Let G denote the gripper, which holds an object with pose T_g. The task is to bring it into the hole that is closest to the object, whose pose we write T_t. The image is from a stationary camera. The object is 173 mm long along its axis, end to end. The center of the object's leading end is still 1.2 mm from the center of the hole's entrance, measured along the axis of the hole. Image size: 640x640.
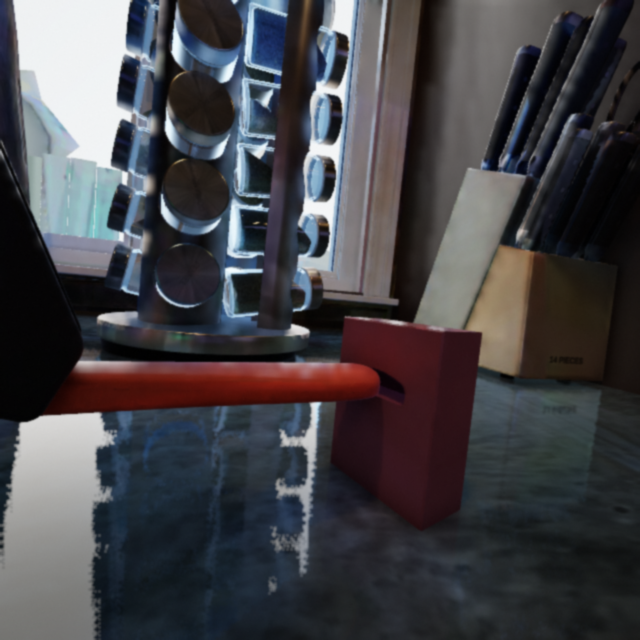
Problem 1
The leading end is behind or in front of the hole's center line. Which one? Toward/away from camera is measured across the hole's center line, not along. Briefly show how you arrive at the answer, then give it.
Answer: Leading end at [366, 376], hole at [374, 381]
Gap along the axis ≈ 1.2 mm
Pushed straight in, it lands at [368, 376]
Its miss has a component of 5.1 px away from the viewer
Scale that way ≈ 2.34 px/mm
Offset = 5.1 / 2.34 = 2.2 mm
=> behind

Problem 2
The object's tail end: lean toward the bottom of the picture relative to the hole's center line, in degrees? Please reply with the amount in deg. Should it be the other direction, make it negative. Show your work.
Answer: Leading end at [366, 376]
50 mm back along its center line: [203, 382]
If it were straight, that would be at [196, 391]
The difference has a component of 8.6 px toward the top of the picture
At about 4.87 px/mm, that's 8.6 / 4.87 = 1.8 mm
Its tail end leans asin(1.8 / 50) = 2° that way, so its leading end points toward the bottom of the picture
=> -2

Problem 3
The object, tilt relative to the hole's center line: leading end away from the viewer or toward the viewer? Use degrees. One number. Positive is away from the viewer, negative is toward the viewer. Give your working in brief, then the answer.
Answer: If it were straight, the object would be seen about 46° from end-on
It's seen about 41° from end-on
Its tail end leans 46 - 41 = 5° toward the viewer, so its leading end points away from the viewer
=> +5
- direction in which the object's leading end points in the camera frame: [0.76, 0.09, 0.65]
